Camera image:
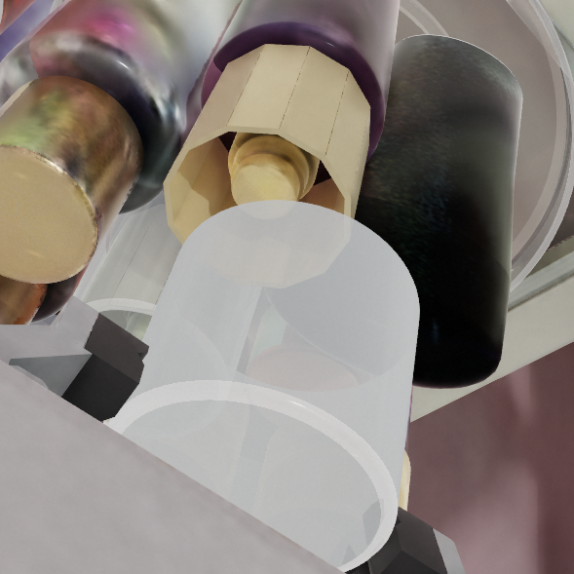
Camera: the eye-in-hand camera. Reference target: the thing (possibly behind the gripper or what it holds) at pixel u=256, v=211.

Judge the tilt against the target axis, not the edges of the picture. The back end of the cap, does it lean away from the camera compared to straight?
Yes
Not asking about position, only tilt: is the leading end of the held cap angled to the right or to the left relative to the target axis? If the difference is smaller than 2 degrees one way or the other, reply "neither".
neither
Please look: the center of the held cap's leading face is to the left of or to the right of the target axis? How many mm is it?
Right, 13.1 mm
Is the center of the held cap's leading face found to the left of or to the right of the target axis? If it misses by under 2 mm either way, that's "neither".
Right
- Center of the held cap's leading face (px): (293, 302)
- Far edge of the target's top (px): (235, 283)
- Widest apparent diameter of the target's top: 191 px
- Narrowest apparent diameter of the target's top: 156 px
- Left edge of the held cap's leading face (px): (174, 265)
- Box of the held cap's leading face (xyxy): [173, 200, 419, 389]
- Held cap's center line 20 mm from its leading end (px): (273, 375)
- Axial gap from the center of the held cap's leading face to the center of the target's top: 29.1 mm
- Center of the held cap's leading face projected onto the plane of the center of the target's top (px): (315, 221)
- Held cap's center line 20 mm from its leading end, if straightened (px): (275, 372)
